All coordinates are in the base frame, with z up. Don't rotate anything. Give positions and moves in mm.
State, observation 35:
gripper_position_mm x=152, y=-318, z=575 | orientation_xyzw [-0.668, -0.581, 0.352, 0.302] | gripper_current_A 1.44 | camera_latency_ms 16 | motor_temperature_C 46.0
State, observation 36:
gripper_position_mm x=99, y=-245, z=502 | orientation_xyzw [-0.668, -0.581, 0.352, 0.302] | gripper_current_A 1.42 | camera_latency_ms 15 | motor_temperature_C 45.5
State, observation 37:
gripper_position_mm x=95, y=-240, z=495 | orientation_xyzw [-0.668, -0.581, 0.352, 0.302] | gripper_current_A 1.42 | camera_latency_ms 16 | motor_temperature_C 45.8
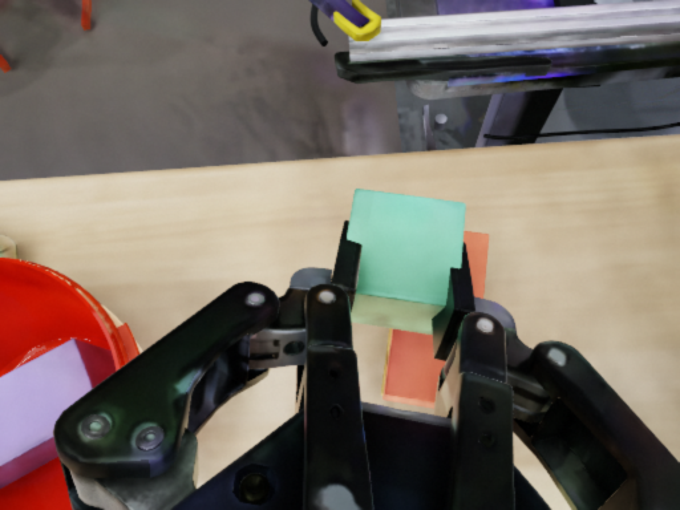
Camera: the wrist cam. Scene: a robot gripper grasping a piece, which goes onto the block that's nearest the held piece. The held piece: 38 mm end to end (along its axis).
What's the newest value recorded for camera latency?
16 ms
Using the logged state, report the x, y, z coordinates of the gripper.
x=95, y=-240, z=495
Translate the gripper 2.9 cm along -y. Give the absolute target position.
x=95, y=-269, z=495
